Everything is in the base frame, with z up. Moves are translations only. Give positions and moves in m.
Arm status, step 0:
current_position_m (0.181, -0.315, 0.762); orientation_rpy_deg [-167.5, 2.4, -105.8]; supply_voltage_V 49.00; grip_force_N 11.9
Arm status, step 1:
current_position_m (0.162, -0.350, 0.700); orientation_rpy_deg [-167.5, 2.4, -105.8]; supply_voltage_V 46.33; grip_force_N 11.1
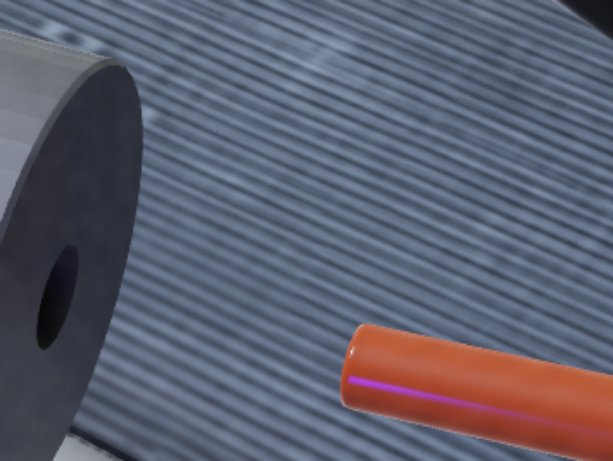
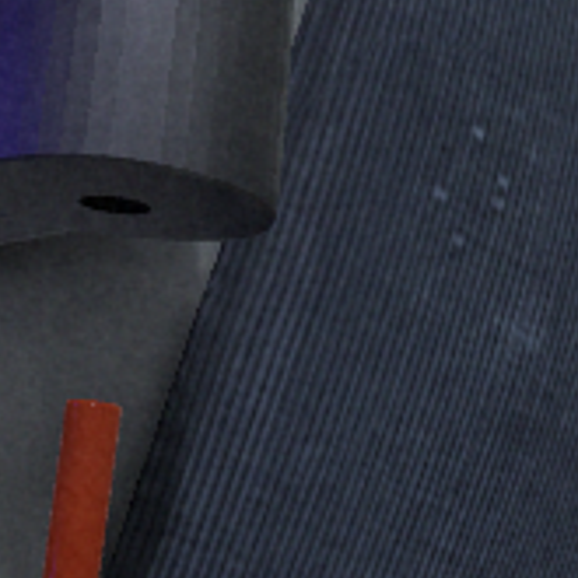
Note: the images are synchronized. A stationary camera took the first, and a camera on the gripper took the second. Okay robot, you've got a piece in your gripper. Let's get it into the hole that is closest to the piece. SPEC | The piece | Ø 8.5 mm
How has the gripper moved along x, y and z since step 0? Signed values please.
(-0.019, -0.035, -0.062)
